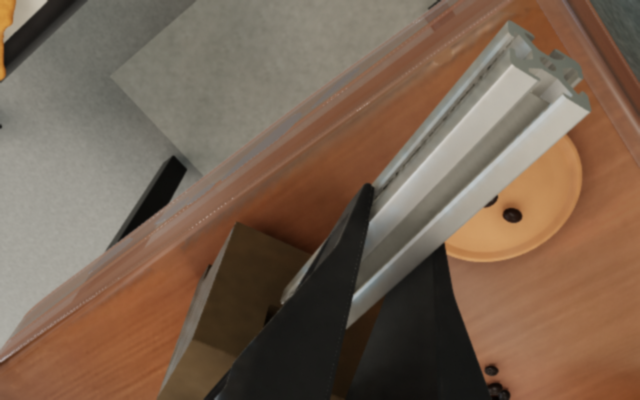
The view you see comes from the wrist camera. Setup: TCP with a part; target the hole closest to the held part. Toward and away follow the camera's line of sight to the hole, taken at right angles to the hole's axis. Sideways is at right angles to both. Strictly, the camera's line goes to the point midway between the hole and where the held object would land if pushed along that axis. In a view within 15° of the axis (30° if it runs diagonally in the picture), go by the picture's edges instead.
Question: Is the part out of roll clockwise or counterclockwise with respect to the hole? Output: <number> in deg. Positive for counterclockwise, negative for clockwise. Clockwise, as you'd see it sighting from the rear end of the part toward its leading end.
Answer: -2
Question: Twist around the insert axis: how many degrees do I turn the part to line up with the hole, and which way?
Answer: 2°, counterclockwise
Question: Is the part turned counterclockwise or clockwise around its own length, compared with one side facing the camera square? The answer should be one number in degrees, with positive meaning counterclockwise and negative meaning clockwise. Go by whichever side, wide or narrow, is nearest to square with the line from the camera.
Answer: +24
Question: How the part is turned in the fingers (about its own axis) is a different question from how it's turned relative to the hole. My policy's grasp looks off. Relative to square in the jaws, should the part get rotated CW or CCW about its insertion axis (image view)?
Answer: CCW
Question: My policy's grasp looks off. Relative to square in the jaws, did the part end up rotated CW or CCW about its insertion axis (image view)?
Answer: CW
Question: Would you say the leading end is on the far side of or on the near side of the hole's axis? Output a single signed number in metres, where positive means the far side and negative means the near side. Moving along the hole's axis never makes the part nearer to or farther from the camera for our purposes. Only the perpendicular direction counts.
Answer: +0.0031
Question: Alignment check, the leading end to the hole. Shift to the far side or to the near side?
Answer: near side
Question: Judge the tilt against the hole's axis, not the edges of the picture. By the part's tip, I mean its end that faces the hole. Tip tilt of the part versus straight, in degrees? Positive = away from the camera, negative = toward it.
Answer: +6°
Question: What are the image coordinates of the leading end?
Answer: (301,320)
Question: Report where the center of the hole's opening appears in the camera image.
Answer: (289,335)
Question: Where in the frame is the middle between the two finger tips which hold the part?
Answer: (396,212)
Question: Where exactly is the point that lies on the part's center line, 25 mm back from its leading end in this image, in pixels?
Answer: (330,290)
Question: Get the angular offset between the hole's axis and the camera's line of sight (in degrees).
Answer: 40
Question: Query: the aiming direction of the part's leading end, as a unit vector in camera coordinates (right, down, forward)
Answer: [-0.43, 0.58, 0.69]
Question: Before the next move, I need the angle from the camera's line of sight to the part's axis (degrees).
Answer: 36
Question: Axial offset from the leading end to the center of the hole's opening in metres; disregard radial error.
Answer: 0.0083 m
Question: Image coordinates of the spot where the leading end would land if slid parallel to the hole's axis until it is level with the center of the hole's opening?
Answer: (292,331)
